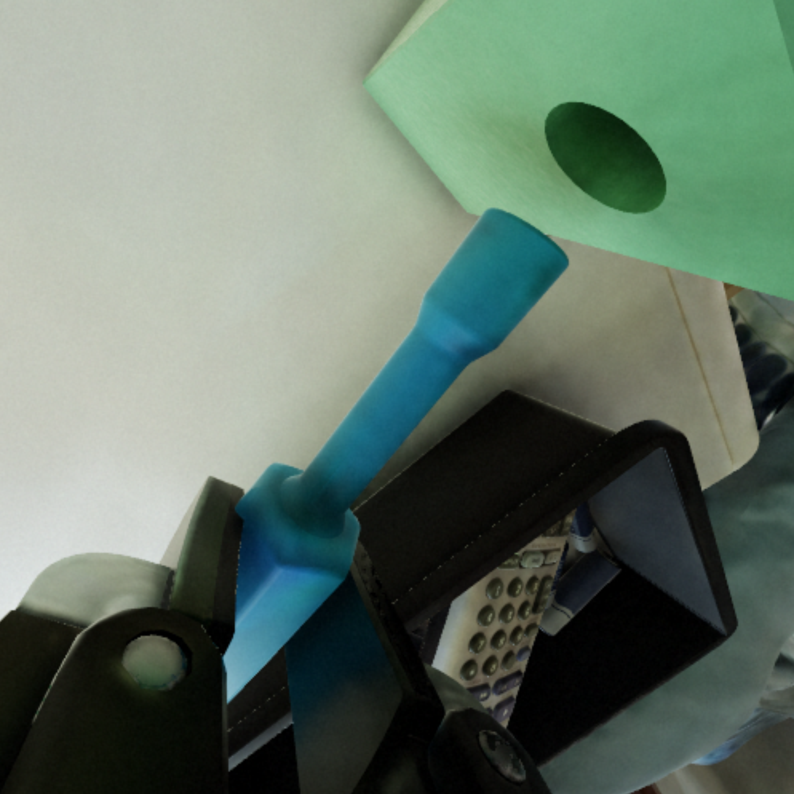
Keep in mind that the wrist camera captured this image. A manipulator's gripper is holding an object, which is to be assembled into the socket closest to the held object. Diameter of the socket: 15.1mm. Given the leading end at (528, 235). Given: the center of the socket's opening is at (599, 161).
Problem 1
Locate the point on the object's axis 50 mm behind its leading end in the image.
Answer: (313, 502)
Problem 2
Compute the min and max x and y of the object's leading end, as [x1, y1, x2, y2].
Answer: [487, 205, 571, 263]
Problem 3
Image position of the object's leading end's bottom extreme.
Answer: (570, 263)
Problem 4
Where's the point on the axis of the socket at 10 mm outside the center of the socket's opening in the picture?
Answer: (524, 236)
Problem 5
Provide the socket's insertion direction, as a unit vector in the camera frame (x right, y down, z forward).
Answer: [0.67, -0.69, -0.28]
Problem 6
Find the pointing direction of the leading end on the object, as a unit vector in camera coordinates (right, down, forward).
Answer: [0.55, -0.76, -0.33]
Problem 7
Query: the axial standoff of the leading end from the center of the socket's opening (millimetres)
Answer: 8.5 mm
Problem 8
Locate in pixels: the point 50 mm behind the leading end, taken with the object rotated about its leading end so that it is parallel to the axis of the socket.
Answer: (274, 483)
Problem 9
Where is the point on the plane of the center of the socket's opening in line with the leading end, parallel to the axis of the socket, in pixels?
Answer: (586, 177)
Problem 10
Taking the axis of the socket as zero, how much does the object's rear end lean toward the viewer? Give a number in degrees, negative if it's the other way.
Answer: -4
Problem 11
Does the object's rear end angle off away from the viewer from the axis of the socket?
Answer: yes
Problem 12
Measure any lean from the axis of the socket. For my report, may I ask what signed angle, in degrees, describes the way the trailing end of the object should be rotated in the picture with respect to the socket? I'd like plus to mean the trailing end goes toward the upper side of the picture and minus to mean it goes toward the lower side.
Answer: +8°
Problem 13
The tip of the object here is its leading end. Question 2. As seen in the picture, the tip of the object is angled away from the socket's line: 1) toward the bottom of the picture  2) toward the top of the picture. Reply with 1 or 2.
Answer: 2
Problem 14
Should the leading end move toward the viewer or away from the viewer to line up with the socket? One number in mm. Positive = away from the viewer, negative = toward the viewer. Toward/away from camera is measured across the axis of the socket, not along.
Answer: -4.3
